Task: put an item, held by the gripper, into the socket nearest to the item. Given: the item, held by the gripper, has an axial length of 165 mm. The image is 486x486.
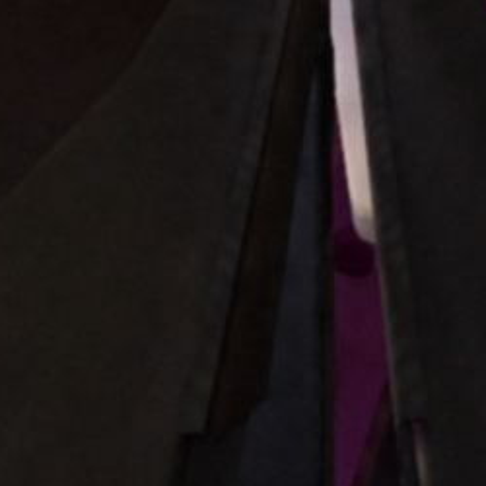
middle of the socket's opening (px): (355, 250)
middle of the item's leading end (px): (376, 225)
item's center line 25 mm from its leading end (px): (366, 142)
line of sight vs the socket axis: 19.7°
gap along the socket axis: 4.3 mm
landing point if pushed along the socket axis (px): (375, 236)
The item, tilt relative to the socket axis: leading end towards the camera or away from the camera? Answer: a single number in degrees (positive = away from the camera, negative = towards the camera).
-0.9
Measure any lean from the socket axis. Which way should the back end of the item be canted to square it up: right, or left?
It should be canted right.
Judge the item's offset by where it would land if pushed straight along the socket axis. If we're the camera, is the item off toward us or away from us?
away from us
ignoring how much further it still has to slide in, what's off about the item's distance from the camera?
it's too far
